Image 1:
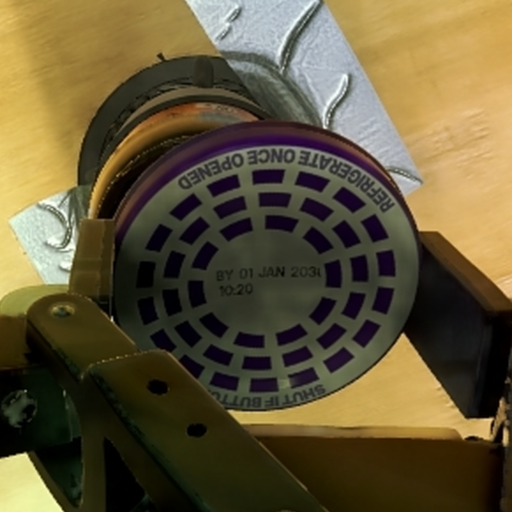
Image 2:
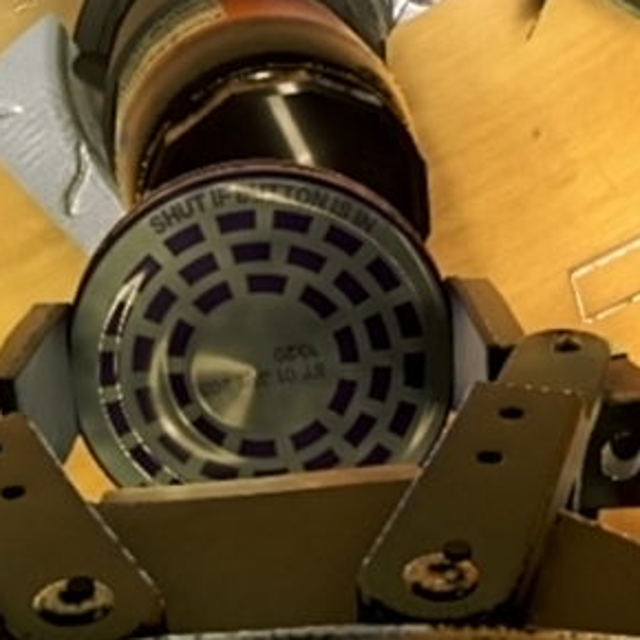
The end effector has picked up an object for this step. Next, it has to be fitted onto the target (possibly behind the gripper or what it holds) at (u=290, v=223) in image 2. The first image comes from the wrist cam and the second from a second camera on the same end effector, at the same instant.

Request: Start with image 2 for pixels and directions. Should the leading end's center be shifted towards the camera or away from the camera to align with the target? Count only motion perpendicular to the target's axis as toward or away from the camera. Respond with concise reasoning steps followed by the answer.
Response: Image 2: leading end at [261, 355], target at [290, 223]
Image 1: leading end at [259, 264], target at [204, 254]
Let g be the gap along the axis, d the offset away from image 2's camera, and s the offset to the right in image 2
s ≈ -12.0 mm
In image 2 it looks 19.3 mm out along the axis: 0.43 g + 0.9 d + 0.07 s = 19.3
In image 1 it looks 2.8 mm out along the axis: 0.24 g - 0.97 d + 0.08 s = 2.8
Solving: g = 36.2 mm, d = 5.1 mm
So: Towards

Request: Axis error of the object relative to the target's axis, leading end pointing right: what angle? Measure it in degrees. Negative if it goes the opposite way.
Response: 2

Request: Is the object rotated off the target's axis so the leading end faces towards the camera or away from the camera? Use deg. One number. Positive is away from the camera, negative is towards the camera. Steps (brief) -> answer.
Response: Leading end at [261, 355]
10 mm back along its center line: [262, 373]
If it were straight, that would be at [268, 388]
The difference has a component of 14.4 px towards the camera
At about 5.13 px/mm, that's 14.4 / 5.13 = 2.8 mm
Its rear end leans asin(2.8 / 10) = 16° that way, so its leading end points away from the camera
So: 16
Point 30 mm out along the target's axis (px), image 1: [206, 286]
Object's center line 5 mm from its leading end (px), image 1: [262, 276]
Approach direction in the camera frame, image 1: [0.04, -0.14, 0.99]
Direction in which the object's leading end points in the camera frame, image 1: [-0.03, -0.40, 0.92]
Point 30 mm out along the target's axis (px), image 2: [316, 293]
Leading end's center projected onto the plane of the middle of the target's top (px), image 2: [239, 261]
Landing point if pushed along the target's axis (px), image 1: [247, 230]
